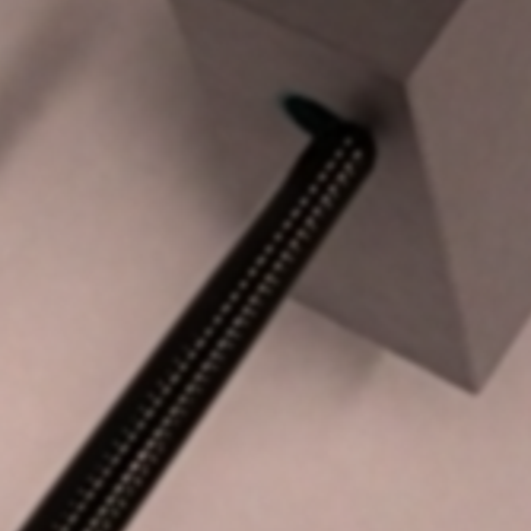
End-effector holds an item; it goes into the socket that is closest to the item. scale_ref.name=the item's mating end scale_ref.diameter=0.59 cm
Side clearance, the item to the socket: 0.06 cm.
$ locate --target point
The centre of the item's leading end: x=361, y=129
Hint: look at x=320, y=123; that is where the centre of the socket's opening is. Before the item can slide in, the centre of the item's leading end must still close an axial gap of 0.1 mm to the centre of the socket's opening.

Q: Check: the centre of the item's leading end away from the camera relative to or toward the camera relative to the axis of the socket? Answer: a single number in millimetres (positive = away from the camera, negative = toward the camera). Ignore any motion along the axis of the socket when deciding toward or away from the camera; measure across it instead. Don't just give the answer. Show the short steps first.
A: Leading end at x=361, y=129, socket at x=320, y=123
Gap along the axis ≈ 0.1 mm
Pushed straight in, it lands at x=361, y=128
Its miss has a component of 19.0 px toward the camera
Scale that way ≈ 4.51 px/mm
Offset = 19.0 / 4.51 = 4.2 mm
Final answer: -4.2

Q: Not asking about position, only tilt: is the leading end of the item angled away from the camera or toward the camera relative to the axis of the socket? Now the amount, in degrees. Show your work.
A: If it were straight, the item would be seen about 68° from end-on
It's seen about 64° from end-on
Its tail end leans 68 - 64 = 4° toward the camera, so its leading end points away from the camera
Final answer: away, 4 degrees

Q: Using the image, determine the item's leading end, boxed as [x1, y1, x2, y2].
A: [335, 109, 387, 149]

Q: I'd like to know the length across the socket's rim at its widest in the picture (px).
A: 86 px

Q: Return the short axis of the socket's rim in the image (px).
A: 31 px

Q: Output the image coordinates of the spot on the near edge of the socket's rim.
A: x=329, y=110

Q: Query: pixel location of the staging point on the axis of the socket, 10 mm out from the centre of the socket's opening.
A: x=252, y=217

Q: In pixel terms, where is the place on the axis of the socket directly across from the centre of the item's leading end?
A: x=319, y=123
